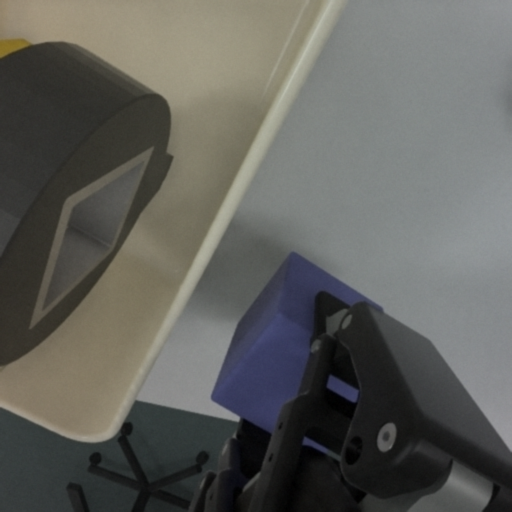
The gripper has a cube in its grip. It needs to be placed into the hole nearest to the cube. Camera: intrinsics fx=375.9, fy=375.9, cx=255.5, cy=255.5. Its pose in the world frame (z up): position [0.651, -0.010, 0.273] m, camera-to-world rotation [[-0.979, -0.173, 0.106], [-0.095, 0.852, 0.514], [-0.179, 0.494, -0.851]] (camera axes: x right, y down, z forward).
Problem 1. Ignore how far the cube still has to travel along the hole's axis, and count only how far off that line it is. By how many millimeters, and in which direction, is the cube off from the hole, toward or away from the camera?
2.5 mm toward the camera
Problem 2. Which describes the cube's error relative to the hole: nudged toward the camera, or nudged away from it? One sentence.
It's nudged toward the camera.
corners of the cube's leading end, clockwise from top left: [292, 248], [278, 313], [208, 400], [236, 323]
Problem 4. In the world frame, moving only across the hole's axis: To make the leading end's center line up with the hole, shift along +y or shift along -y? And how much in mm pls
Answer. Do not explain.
+y, 1.8 mm
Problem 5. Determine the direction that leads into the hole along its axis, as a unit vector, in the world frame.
[0.92, -0.40, 0.00]
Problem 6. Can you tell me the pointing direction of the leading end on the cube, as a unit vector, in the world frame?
[0.91, -0.42, -0.03]
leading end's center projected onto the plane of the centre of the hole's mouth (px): [95, 230]
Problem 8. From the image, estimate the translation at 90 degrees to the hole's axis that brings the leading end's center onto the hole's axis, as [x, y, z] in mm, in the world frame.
[0.8, 1.8, -1.6]
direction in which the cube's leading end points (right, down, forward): [-0.84, -0.53, -0.09]
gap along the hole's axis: 85.2 mm
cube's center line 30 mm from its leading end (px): [304, 350]
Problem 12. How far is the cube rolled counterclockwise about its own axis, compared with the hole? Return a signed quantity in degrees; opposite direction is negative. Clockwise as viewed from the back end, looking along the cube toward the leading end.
-4
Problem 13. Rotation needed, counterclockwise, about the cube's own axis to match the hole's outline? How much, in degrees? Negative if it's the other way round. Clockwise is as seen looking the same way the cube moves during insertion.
4
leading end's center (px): [253, 319]
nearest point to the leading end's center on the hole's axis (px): [251, 319]
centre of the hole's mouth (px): [95, 232]
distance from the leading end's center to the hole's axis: 2.5 mm
